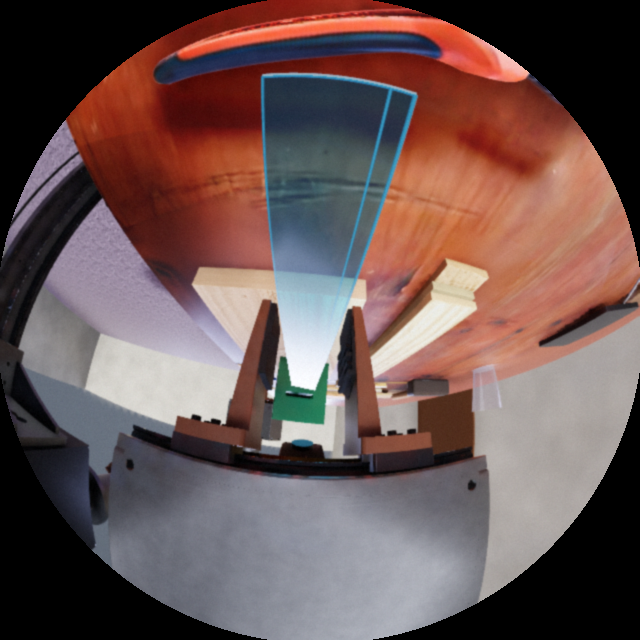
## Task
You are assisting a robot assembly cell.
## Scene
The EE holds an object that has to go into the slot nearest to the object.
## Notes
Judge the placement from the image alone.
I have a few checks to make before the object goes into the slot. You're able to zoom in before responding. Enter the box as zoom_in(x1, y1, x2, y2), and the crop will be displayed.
zoom_in(250, 340, 350, 440)
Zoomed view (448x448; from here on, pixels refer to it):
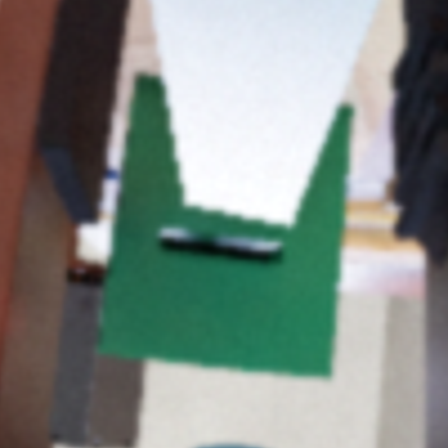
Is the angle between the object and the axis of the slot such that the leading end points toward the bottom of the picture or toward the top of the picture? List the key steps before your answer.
Leading end at x=238, y=213
50 mm back along its center line: x=241, y=180
If it were straight, that would be at x=267, y=188
The difference has a component of 7.4 px toward the top of the picture
At about 3.68 px/mm, that's 7.4 / 3.68 = 2.0 mm
Its rear end leans asin(2.0 / 50) = 2° that way, so its leading end points toward the bottom of the picture
So: Down
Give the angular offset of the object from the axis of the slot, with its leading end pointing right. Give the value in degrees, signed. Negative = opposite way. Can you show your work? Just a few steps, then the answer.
Leading end at x=238, y=213
50 mm back along its center line: x=241, y=180
If it were straight, that would be at x=267, y=188
The difference has a component of 25.5 px left
At about 3.73 px/mm, that's 25.5 / 3.73 = 6.8 mm
Its rear end leans asin(6.8 / 50) = 8° that way, so its leading end points right
So: 8
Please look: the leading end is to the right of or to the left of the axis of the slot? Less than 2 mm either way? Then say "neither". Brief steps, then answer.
Leading end at x=238, y=213, slot at x=221, y=246
Gap along the axis ≈ 2.8 mm
Pushed straight in, it lands at x=237, y=214
Its miss has a component of 15.4 px right
Scale that way ≈ 3.16 px/mm
Offset = 15.4 / 3.16 = 4.9 mm
So: Right
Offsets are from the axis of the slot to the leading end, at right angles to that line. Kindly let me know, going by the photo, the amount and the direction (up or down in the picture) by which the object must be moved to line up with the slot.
Down, 10.6 mm
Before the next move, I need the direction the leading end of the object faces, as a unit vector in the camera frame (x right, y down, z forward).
[-0.09, 0.46, 0.88]
